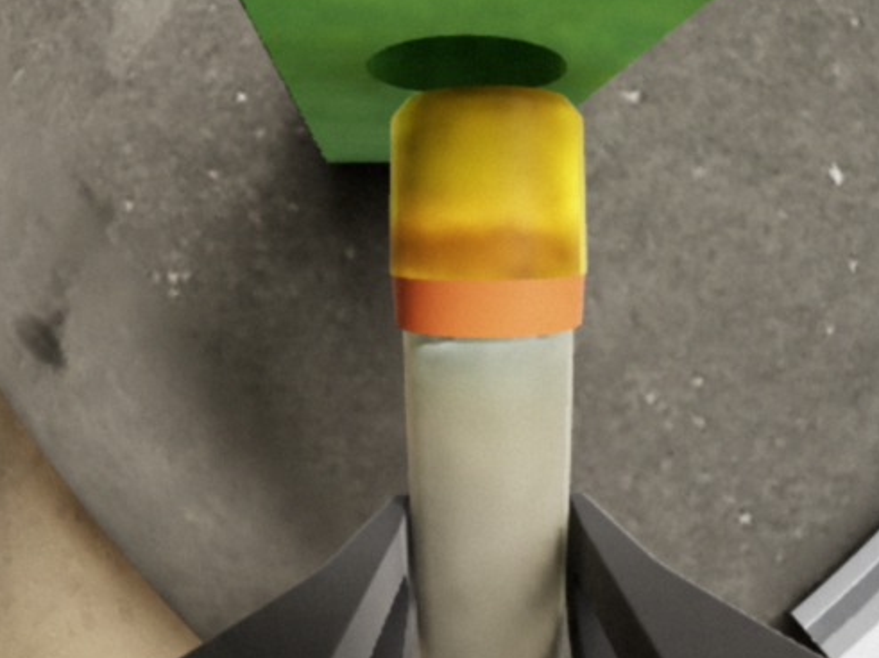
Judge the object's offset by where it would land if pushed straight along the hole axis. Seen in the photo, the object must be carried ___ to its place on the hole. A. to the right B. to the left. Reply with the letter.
B
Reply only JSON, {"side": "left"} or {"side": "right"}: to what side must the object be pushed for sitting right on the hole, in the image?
{"side": "left"}
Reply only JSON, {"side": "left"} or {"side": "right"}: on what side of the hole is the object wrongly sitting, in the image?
{"side": "right"}
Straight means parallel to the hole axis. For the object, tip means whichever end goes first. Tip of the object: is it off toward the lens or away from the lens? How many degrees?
Toward the lens, 5°
